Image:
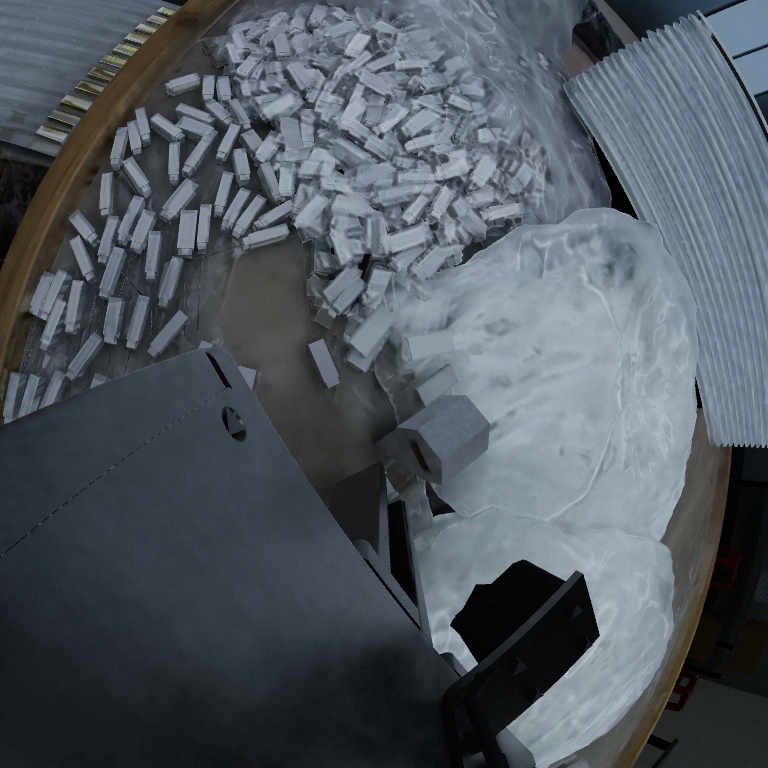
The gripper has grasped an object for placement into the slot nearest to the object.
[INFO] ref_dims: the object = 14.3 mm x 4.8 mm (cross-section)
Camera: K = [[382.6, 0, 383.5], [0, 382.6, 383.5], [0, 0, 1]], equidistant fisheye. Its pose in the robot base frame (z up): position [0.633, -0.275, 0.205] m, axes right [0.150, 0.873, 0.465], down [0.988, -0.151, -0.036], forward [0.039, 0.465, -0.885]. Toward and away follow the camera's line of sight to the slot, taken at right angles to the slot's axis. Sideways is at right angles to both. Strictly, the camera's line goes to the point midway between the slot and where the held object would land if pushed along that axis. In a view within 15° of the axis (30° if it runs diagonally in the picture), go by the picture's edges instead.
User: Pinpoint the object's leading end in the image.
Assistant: [390, 481]
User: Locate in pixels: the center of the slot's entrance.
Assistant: [419, 456]
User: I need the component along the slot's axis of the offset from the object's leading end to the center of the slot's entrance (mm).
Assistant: 18.8
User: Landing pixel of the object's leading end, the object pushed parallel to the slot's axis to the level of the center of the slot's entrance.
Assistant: [420, 460]
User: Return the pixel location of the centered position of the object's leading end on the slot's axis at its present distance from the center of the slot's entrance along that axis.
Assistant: [388, 477]
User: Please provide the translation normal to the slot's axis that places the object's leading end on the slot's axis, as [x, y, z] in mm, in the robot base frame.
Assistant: [-2.4, -0.8, 1.0]
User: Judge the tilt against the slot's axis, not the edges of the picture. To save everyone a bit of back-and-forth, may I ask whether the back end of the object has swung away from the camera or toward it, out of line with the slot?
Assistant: Away
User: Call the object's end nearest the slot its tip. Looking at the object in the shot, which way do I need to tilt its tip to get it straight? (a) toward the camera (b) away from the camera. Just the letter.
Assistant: b
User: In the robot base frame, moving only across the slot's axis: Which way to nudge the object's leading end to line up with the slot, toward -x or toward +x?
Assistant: -x
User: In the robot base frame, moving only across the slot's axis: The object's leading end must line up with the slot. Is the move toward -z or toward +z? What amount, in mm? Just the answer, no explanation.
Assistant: 1.0 mm +z
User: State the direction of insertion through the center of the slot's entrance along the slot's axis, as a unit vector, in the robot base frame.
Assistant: [-0.32, 0.95, 0.00]
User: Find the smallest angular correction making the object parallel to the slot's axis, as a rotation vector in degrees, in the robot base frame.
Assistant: [-3, -1, -3]
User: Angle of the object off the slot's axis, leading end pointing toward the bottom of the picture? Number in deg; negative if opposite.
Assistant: -1.7
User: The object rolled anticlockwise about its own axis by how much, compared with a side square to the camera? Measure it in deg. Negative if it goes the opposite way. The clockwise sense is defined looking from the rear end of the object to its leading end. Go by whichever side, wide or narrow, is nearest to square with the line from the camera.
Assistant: -25.6
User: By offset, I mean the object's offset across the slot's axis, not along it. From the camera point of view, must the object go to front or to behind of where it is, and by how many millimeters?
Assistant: To front, 2.0 mm
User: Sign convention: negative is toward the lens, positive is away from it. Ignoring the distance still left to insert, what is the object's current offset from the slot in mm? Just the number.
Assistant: 2.0
